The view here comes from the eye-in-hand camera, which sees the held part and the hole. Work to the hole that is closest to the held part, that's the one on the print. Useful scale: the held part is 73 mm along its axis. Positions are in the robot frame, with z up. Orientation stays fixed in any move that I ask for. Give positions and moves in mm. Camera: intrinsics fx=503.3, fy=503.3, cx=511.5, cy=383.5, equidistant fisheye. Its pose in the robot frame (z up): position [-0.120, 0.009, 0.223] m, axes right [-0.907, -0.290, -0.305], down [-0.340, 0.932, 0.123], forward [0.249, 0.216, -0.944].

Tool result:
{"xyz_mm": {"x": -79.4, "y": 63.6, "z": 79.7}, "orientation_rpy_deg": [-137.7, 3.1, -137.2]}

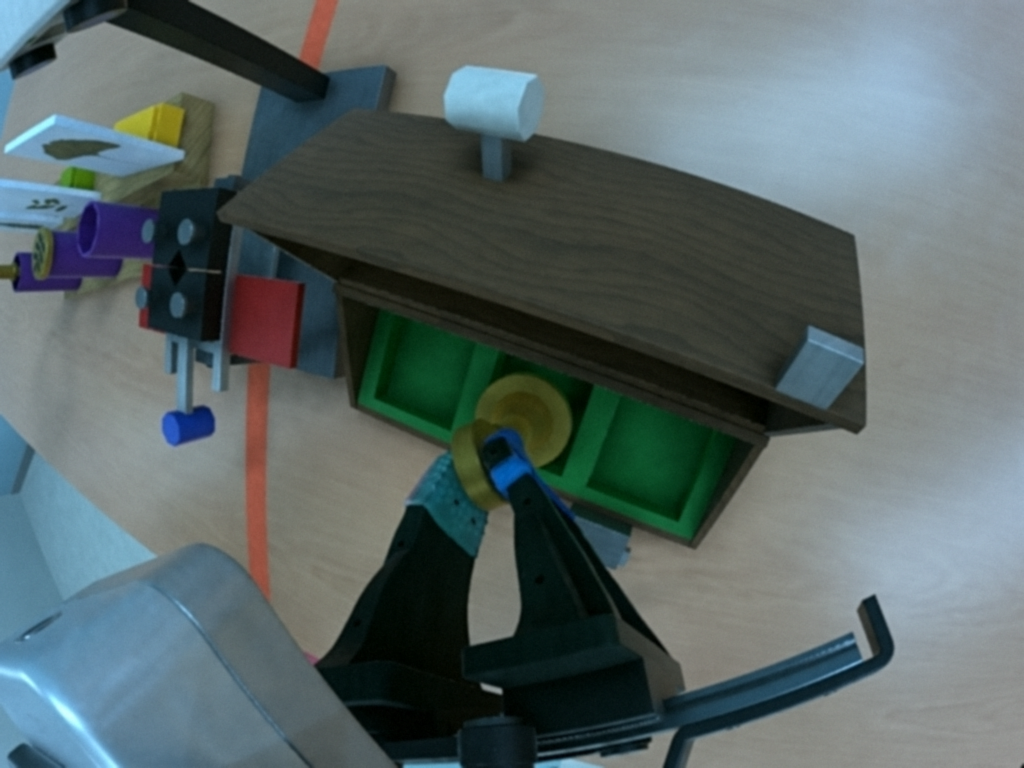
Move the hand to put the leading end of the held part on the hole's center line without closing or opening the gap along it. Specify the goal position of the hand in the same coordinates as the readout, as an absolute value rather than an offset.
{"x": -80.1, "y": 61.7, "z": 79.7}

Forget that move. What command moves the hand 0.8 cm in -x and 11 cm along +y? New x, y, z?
{"x": -87.4, "y": 173.6, "z": 79.7}

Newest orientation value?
[-137.7, 3.1, -137.2]
